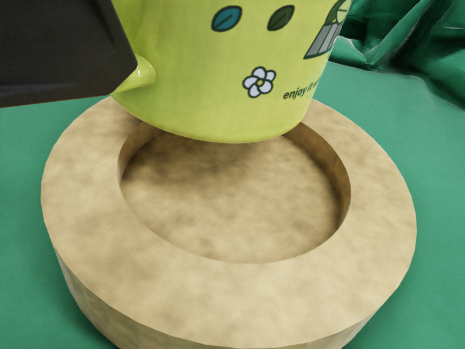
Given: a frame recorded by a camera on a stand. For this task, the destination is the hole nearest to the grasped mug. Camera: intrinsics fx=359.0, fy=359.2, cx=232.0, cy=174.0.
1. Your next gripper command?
Tilt the grasped mug's tail end 4.6° to the left and 2.3° toward the viewer, pivoting on its leading end. Move the grasped mug 16.1 mm to the right and 27.6 mm toward the viewer. Then guide it straight in.
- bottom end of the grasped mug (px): (207, 83)
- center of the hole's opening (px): (237, 163)
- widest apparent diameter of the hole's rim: 236 px
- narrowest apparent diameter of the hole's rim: 160 px
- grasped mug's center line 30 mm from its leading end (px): (221, 8)
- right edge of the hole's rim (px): (349, 178)
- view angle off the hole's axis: 48.9°
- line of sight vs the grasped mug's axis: 62.7°
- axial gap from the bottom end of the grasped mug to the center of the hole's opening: 16.9 mm
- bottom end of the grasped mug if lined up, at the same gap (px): (243, 128)
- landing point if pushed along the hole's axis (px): (204, 117)
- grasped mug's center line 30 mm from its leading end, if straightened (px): (214, 7)
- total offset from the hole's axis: 31.9 mm
